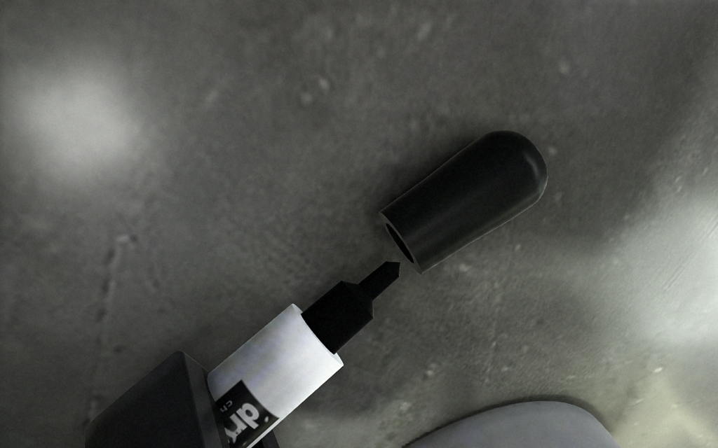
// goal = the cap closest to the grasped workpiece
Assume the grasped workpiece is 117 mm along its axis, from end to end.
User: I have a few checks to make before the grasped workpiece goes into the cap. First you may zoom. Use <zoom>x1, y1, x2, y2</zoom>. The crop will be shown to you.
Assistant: <zoom>240, 150, 490, 400</zoom>
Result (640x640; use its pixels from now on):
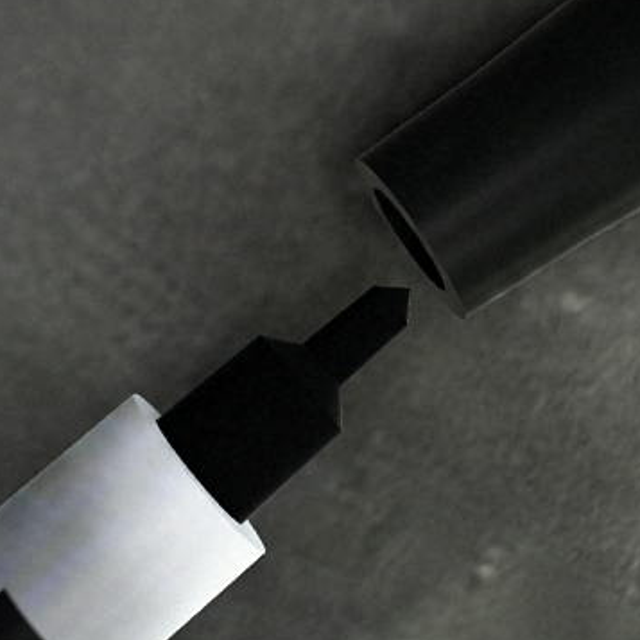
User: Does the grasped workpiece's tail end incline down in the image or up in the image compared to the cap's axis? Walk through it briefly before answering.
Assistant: Leading end at [410, 288]
30 mm back along its center line: [104, 553]
If it were straight, that would be at [79, 514]
The difference has a component of 46.4 px down in the image
At about 13.65 px/mm, that's 46.4 / 13.65 = 3.4 mm
Its tail end leans asin(3.4 / 30) = 7° that way, so its leading end points up in the image
Answer: down
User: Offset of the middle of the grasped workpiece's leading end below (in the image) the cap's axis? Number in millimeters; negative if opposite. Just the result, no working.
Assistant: 3.4
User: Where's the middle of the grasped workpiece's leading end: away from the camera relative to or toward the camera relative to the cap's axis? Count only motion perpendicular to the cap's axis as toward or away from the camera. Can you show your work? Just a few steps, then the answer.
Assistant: Leading end at [410, 288], cap at [408, 238]
Gap along the axis ≈ 3.4 mm
Pushed straight in, it lands at [446, 263]
Its miss has a component of 17.0 px toward the camera
Scale that way ≈ 1.69 px/mm
Offset = 17.0 / 1.69 = 10.1 mm
Answer: toward
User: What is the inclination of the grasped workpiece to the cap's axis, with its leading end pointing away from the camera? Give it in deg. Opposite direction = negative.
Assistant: 2
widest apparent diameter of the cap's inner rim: 124 px
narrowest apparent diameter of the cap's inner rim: 16 px
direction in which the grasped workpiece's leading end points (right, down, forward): [0.76, -0.64, 0.12]
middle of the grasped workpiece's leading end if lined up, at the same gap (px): [376, 260]
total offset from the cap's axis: 10.6 mm
